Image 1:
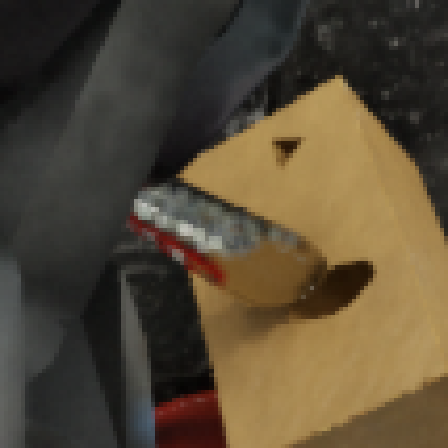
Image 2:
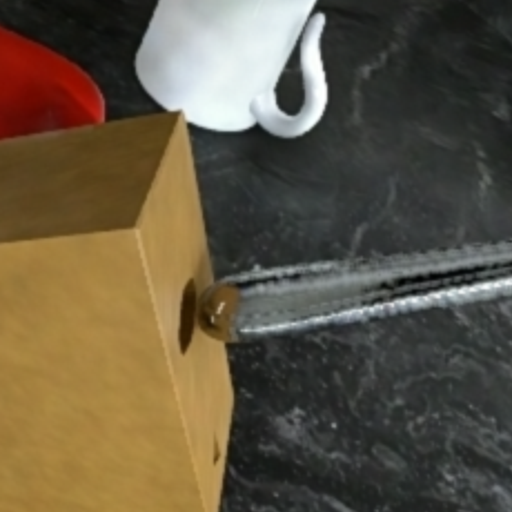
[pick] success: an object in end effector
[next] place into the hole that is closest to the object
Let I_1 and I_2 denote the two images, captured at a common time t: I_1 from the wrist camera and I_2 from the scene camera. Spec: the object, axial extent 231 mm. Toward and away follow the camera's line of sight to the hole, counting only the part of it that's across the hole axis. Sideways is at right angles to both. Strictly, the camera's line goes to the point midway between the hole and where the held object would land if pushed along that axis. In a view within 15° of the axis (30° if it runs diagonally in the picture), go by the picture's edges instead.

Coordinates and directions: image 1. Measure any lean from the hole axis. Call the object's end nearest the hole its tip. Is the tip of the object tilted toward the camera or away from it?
toward
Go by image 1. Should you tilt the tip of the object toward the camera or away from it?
away
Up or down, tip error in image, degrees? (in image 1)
Up 6°
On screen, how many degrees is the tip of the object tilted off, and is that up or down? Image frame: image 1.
6°, up
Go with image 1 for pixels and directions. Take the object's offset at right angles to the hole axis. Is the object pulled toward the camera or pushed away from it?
pushed
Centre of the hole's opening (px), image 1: (330, 291)
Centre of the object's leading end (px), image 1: (305, 288)
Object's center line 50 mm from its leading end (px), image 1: (182, 221)
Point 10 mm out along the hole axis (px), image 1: (313, 276)
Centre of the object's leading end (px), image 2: (195, 313)
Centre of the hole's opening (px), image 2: (187, 314)
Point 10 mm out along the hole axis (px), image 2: (233, 311)
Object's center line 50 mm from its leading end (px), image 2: (432, 277)
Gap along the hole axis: 0.4 mm
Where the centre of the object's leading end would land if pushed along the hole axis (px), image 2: (194, 314)
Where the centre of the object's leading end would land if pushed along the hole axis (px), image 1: (306, 288)
